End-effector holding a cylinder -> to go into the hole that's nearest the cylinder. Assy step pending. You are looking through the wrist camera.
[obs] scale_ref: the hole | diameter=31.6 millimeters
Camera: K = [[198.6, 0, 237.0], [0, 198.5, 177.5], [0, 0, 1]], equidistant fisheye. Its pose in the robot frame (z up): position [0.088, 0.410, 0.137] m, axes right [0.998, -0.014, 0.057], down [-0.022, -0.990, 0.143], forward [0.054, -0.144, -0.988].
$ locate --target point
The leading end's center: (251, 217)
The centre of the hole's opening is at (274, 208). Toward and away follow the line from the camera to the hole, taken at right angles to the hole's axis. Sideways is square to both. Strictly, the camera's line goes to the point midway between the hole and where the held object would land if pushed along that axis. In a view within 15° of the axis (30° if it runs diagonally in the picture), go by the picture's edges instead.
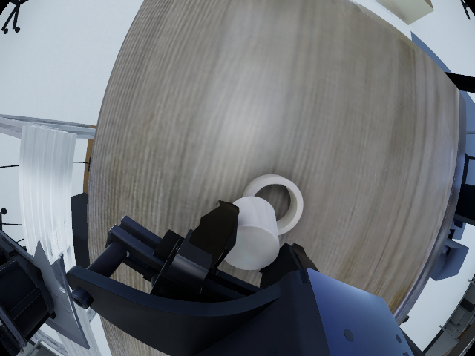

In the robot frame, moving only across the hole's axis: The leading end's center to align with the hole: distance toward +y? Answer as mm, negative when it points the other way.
2.5
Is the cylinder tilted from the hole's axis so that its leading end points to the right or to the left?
Right
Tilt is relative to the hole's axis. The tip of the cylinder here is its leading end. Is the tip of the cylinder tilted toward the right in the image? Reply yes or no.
yes
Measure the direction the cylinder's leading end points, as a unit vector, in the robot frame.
[0.15, 0.20, -0.97]
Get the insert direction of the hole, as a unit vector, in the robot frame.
[0.00, 0.00, -1.00]
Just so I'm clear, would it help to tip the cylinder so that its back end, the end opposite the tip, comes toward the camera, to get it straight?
Yes
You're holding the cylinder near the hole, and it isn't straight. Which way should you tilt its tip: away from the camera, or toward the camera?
away
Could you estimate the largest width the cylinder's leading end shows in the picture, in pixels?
48 px
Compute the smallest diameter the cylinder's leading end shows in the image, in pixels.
41 px
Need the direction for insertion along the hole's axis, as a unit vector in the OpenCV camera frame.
[-0.06, -0.14, 0.99]
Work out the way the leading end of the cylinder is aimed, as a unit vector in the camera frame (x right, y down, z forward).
[0.10, -0.34, 0.94]
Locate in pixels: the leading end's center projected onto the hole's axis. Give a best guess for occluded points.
(277, 212)
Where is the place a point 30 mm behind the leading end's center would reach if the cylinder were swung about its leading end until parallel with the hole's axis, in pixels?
(259, 239)
